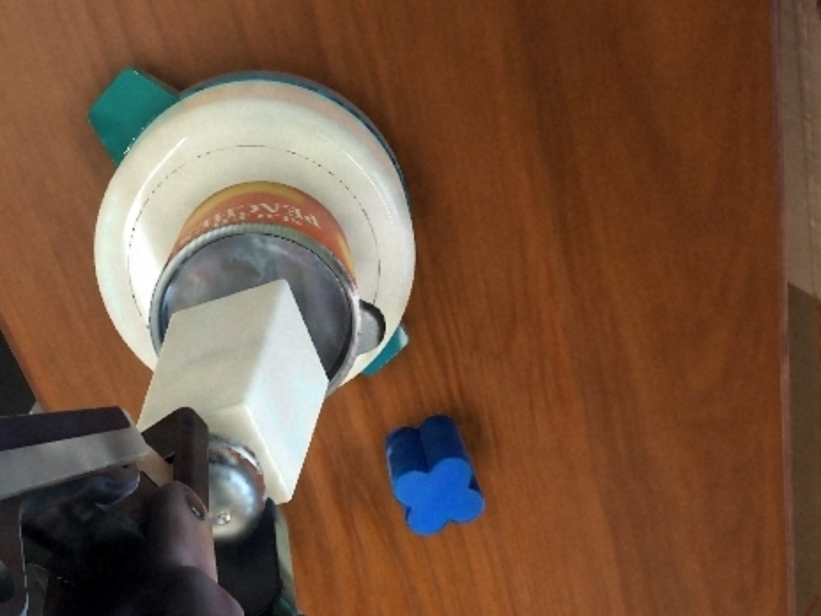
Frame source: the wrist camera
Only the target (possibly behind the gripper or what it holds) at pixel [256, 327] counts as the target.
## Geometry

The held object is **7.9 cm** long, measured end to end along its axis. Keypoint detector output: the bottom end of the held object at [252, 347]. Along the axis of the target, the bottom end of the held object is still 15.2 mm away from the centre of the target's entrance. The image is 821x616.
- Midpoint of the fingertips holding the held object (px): [199, 485]
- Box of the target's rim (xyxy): [160, 234, 351, 412]
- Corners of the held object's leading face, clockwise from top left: [170, 312], [286, 275], [330, 382], [221, 413]
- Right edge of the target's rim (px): [350, 340]
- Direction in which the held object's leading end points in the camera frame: [0.07, -0.53, 0.85]
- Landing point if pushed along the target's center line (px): [254, 327]

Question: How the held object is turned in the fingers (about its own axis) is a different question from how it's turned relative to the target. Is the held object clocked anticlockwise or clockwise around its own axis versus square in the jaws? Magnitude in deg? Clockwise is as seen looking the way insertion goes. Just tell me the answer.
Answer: 14° clockwise

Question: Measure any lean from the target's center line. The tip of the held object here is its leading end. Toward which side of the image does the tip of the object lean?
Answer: Right

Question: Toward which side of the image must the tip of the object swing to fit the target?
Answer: Left
